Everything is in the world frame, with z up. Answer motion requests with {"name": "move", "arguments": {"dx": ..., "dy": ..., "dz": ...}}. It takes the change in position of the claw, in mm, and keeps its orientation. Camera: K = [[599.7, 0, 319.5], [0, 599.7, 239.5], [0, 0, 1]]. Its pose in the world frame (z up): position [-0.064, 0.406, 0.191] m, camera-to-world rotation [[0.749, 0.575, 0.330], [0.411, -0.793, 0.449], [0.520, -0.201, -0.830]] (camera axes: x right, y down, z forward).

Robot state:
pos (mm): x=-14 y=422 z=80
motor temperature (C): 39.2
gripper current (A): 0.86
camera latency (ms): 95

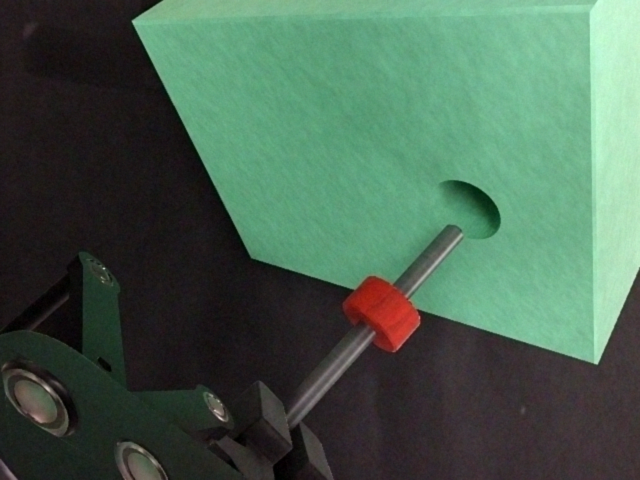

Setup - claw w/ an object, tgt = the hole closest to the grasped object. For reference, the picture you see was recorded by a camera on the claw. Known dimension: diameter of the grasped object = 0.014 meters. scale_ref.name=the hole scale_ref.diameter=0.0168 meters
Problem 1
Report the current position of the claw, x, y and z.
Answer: x=-14 y=422 z=80
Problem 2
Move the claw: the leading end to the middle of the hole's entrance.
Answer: {"name": "move", "arguments": {"dx": 2, "dy": 7, "dz": -3}}
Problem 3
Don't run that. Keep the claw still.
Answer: {"name": "move", "arguments": {"dx": 0, "dy": 0, "dz": 0}}
